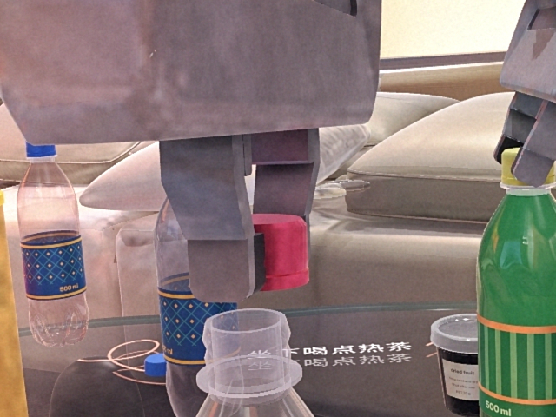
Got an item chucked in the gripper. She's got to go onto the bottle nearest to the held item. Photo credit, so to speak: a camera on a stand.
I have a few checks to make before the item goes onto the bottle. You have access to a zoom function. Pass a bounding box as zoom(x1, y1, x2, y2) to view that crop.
zoom(160, 197, 380, 417)
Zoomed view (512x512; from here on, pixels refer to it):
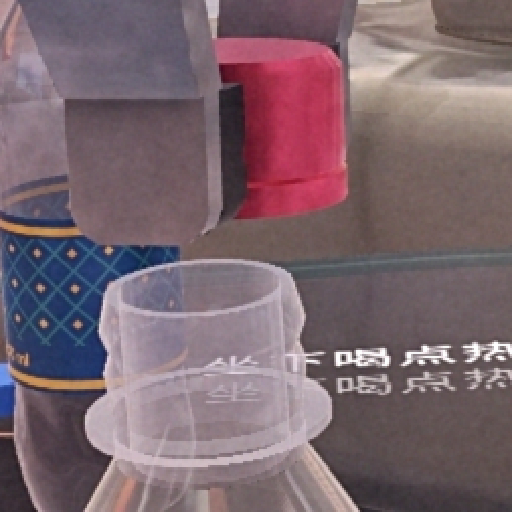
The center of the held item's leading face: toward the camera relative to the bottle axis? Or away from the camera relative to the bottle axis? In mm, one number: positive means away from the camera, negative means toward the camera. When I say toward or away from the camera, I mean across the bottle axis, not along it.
0.9
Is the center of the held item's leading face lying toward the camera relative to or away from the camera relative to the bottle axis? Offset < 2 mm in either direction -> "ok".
ok
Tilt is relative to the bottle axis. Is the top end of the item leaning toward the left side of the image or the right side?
Right side
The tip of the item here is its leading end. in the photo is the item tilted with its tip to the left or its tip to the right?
left
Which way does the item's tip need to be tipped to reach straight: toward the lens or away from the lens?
Away from the lens, by 4°.
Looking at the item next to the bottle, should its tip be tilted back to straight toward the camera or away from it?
Its tip should be tilted back away from the camera.
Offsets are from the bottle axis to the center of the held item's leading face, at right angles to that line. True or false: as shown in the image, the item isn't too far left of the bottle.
True
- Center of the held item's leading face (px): [229, 195]
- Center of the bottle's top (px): [199, 286]
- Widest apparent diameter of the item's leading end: 235 px
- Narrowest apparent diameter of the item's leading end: 44 px
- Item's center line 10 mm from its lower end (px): [227, 120]
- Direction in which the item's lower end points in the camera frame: [0.02, 0.99, 0.11]
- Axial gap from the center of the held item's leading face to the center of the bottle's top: 11.8 mm
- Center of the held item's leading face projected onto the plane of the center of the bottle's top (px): [235, 281]
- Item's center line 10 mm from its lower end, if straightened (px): [224, 121]
